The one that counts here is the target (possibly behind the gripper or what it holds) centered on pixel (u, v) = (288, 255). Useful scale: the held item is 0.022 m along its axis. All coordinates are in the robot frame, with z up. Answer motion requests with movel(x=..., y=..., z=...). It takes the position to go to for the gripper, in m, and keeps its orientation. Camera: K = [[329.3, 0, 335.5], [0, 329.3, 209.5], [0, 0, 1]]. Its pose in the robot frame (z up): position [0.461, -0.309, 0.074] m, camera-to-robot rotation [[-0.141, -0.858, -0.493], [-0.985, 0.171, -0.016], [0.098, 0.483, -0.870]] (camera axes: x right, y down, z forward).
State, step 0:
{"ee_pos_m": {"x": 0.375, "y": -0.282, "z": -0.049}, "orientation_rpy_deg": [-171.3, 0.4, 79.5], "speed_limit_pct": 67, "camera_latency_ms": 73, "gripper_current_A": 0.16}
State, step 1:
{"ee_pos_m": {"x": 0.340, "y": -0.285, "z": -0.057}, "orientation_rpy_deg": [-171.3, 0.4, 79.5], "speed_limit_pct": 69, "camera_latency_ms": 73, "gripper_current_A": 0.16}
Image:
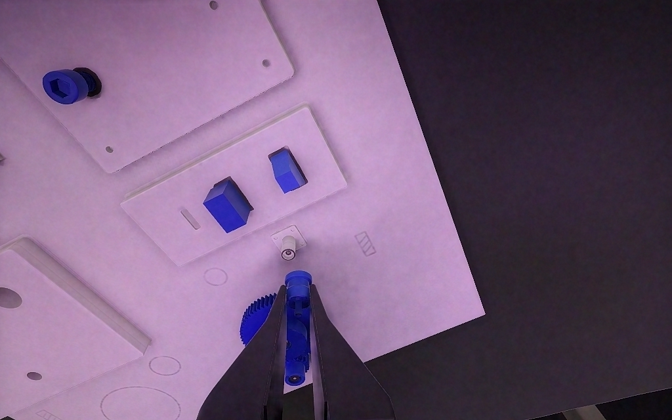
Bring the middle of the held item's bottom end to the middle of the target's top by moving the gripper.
movel(x=0.341, y=-0.279, z=-0.078)
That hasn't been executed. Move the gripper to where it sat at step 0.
movel(x=0.375, y=-0.282, z=-0.049)
